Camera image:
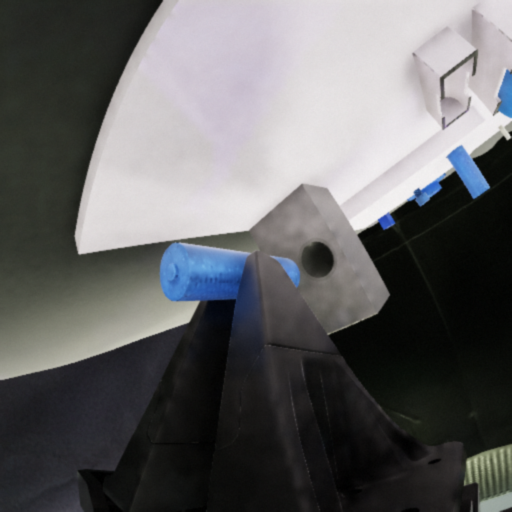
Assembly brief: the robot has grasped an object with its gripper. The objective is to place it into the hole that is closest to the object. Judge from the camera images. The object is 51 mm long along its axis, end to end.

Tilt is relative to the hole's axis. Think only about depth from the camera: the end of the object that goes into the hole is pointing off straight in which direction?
Away from the camera
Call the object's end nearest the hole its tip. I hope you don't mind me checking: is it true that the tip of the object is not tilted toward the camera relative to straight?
Yes
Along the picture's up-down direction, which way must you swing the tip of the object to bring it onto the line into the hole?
Upward
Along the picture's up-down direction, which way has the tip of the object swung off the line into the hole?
Downward
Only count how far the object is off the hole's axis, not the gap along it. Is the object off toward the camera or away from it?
away
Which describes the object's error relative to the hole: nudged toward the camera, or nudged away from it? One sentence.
It's nudged away from the camera.
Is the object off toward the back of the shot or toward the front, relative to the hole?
Toward the back
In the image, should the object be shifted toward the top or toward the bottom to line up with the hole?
Toward the top
